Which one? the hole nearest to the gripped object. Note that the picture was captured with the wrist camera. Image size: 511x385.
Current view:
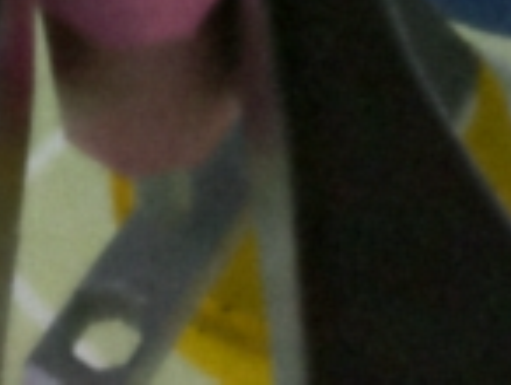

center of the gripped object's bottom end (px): (164, 222)
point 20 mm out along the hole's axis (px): (89, 237)
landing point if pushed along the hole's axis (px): (165, 230)
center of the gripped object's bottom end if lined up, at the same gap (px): (103, 321)
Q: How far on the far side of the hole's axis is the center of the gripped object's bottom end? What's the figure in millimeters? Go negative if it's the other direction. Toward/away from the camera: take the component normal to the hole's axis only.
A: +8
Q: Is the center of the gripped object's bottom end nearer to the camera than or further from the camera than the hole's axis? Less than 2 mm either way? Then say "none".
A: further
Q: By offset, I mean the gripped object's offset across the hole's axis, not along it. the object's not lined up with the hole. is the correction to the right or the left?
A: to the left
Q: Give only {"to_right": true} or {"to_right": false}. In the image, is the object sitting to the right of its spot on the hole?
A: {"to_right": true}
